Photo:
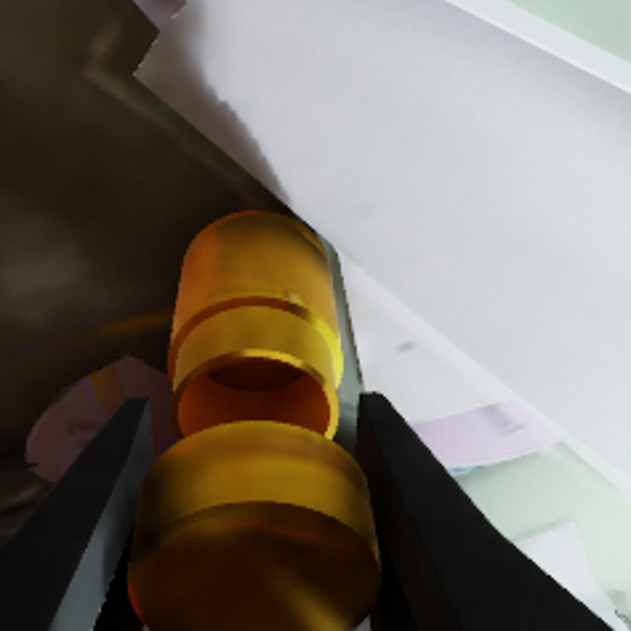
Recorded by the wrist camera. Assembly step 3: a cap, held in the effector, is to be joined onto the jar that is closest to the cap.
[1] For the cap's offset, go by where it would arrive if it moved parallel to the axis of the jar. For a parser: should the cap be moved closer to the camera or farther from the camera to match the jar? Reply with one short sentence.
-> It should be moved farther from the camera.
